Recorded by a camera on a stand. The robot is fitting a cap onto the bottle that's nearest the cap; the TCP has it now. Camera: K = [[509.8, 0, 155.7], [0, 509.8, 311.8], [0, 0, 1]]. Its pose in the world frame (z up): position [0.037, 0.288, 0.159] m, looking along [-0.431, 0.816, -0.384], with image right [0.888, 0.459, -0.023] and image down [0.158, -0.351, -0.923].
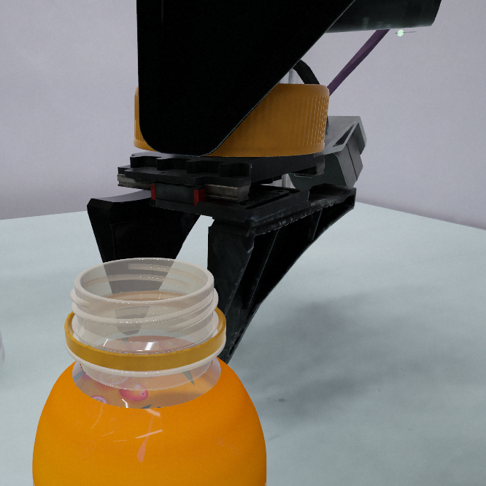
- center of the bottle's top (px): (144, 276)
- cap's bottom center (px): (226, 145)
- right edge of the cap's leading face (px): (321, 147)
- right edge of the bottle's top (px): (215, 276)
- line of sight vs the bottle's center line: 71°
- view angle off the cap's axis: 85°
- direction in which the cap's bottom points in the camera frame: [-0.01, 0.92, 0.40]
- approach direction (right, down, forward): [0.02, 0.92, 0.38]
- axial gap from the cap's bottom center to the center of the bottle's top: 29.7 mm
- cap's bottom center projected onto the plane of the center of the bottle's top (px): (222, 277)

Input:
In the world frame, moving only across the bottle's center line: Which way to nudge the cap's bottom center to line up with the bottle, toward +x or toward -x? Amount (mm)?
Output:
-x, 17.4 mm

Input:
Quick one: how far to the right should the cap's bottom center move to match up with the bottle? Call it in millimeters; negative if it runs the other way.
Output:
-18.6

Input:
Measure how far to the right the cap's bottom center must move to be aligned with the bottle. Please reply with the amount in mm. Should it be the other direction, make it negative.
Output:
-18.6

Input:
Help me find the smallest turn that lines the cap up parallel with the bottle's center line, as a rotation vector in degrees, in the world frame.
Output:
[0, -2, 0]

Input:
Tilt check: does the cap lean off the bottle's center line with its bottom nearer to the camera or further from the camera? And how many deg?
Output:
further, 1°

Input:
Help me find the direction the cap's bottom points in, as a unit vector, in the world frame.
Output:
[-0.03, 0.00, -1.00]

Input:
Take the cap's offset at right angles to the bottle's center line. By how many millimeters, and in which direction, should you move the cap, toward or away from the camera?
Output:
1.2 mm away from the camera

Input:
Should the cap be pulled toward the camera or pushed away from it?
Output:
pushed

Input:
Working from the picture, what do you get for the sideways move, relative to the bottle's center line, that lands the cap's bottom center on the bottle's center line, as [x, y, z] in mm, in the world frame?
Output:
[-17.4, -6.6, 0.0]

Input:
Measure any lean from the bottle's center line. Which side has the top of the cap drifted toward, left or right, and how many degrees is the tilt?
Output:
Right, 2°
